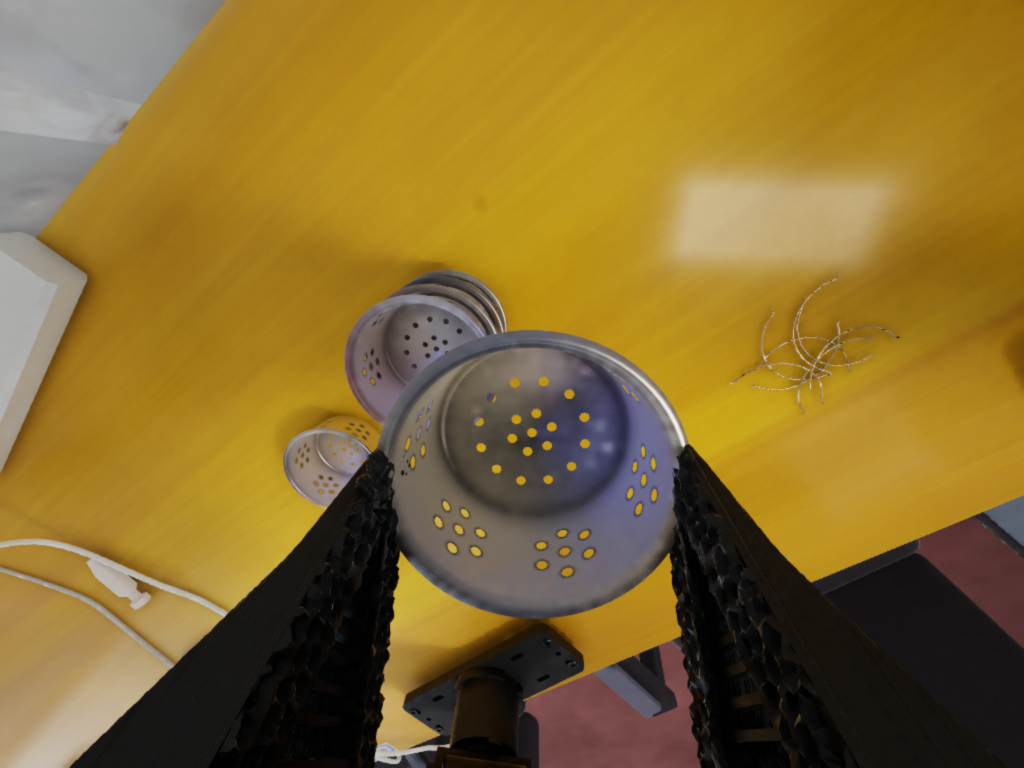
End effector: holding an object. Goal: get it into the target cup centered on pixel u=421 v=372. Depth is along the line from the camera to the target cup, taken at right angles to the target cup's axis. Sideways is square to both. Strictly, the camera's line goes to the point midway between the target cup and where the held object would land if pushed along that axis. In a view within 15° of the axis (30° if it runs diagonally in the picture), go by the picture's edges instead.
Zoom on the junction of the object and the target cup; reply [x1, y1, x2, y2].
[170, 0, 800, 630]
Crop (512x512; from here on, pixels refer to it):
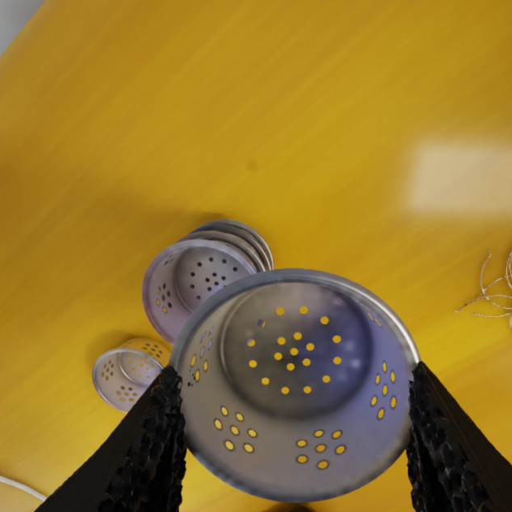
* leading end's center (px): (294, 351)
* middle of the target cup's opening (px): (204, 302)
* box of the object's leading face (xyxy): [218, 275, 371, 418]
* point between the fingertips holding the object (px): (293, 368)
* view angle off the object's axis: 22°
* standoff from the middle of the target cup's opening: 69.5 mm
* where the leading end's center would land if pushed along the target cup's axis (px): (295, 290)
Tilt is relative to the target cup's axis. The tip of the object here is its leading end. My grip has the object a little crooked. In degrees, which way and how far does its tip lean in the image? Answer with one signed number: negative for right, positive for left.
-3°
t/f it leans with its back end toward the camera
true
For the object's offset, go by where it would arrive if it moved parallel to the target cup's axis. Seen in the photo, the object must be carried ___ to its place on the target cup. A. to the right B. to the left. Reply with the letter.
B
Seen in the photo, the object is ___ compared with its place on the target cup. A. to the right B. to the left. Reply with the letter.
A
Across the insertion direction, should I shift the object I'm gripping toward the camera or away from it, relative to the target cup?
I should shift it away from the camera.
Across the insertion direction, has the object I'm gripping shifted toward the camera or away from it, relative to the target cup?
It has shifted toward the camera.
